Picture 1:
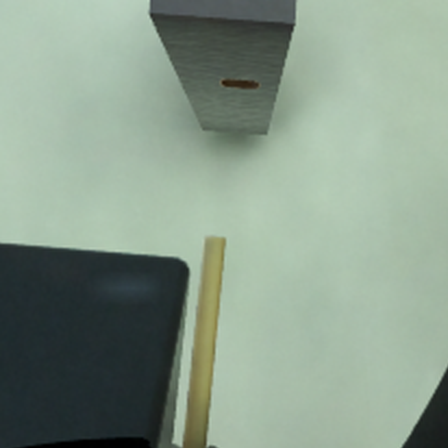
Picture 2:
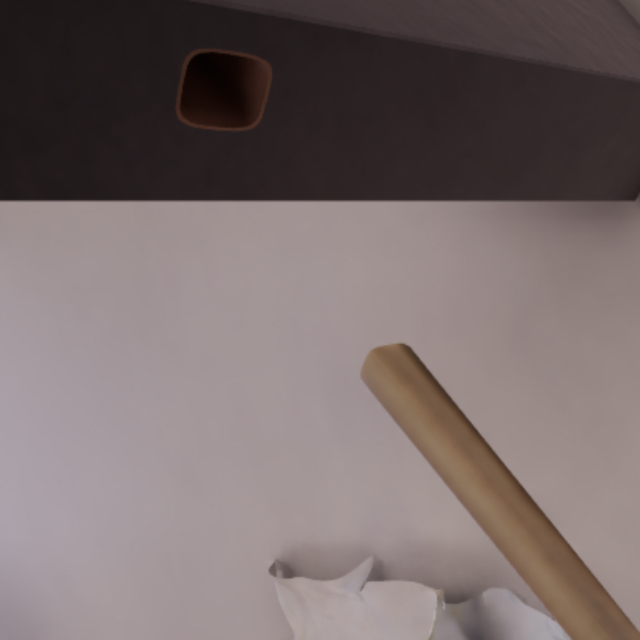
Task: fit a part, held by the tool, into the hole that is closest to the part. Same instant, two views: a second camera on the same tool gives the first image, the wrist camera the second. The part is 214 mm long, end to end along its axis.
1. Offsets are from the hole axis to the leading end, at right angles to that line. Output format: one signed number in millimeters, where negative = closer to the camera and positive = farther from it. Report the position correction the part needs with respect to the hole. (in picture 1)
3.1
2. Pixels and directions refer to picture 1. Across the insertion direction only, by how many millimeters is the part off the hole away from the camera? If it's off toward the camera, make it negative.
-3.1 mm
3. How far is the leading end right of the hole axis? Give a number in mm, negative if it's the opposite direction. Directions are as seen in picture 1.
-2.7
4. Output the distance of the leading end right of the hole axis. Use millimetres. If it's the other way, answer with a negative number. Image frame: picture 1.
-2.7
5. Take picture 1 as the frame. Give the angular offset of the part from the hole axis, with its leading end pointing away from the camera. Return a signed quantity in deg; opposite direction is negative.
-1
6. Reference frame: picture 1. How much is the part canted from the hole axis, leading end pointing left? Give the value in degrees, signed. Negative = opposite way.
-1
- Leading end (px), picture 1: [215, 236]
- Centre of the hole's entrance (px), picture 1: [240, 84]
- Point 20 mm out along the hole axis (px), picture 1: [232, 181]
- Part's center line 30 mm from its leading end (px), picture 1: [199, 398]
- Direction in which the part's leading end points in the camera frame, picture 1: [0.09, -0.99, 0.12]
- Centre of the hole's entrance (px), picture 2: [225, 91]
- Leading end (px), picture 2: [382, 359]
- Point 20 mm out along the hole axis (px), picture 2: [350, 246]
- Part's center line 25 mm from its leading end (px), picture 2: [557, 576]
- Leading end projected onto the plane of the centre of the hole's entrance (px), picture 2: [185, 113]
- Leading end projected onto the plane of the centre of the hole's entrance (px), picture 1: [227, 79]
